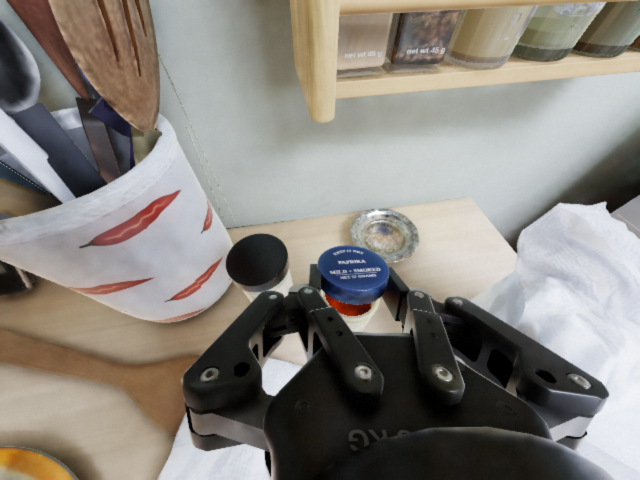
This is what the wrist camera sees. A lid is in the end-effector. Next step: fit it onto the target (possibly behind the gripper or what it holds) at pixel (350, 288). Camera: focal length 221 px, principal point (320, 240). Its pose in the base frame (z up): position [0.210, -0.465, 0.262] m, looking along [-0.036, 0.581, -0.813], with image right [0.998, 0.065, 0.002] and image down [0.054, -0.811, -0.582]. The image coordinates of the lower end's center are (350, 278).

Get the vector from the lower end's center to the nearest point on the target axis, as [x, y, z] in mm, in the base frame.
[1.1, -3.2, 0.0]
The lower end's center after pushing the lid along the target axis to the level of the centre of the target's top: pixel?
(349, 284)
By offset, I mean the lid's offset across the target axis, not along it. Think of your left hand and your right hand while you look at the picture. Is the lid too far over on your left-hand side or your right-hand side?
It's too far over on the left-hand side.
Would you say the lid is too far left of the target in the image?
Yes
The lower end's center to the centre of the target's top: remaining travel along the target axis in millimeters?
11.6 mm
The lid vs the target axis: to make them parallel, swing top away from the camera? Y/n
no
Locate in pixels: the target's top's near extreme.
(342, 317)
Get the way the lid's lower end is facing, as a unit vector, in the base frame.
[-0.02, -0.38, -0.92]
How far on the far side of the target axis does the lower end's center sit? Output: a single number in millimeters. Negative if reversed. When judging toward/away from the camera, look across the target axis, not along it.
2.8
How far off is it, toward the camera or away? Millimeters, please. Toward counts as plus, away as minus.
-2.8 mm
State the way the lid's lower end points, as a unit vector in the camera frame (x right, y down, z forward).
[-0.05, 0.85, 0.53]
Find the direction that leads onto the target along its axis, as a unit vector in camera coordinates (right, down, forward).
[0.00, 0.58, 0.81]
